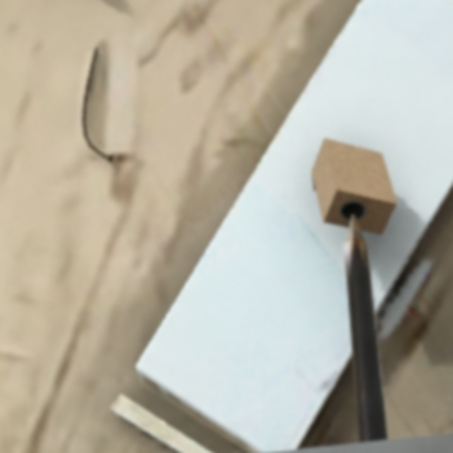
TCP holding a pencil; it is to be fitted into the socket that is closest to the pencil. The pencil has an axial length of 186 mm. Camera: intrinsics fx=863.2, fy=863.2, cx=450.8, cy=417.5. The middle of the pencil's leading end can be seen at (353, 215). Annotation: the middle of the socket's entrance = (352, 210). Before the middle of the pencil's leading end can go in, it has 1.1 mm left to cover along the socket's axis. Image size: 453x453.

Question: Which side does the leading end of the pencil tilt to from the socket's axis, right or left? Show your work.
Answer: Leading end at (353, 215)
50 mm back along its center line: (363, 328)
If it were straight, that would be at (381, 326)
The difference has a component of 18.2 px left
At about 3.55 px/mm, that's 18.2 / 3.55 = 5.1 mm
Its rear end leans asin(5.1 / 50) = 6° that way, so its leading end points right
So: right
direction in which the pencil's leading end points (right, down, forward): [-0.13, -0.78, 0.61]
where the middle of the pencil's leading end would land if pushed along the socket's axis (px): (352, 213)
